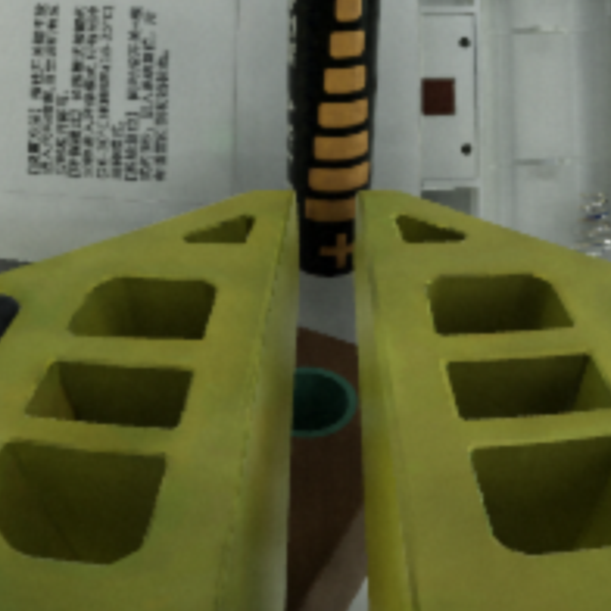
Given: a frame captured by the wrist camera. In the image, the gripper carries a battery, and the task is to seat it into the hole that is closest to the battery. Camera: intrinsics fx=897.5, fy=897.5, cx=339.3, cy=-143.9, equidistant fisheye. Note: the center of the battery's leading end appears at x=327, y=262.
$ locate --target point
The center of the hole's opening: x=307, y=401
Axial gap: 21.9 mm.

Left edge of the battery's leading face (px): x=286, y=261
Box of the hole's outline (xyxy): [265, 372, 348, 431]
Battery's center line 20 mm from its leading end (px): x=330, y=122
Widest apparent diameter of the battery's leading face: 81 px
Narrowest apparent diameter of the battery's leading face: 46 px
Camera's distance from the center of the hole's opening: 12.7 cm
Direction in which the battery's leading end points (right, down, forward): [-0.03, 0.98, 0.17]
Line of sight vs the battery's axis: 54 deg
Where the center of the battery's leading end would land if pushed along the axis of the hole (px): x=326, y=379
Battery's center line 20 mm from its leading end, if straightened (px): x=328, y=128
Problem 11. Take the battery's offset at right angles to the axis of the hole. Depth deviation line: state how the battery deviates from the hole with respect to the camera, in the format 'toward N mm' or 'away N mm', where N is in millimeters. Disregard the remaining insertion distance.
away 4.2 mm
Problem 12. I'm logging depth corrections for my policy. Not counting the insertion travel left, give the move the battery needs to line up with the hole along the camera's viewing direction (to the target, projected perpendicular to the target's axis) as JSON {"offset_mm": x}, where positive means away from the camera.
{"offset_mm": -4.2}
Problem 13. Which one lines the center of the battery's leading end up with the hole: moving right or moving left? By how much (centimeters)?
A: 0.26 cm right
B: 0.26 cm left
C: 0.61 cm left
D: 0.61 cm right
B
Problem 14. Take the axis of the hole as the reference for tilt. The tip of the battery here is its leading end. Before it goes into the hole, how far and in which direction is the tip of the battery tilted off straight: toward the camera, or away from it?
4° toward the camera
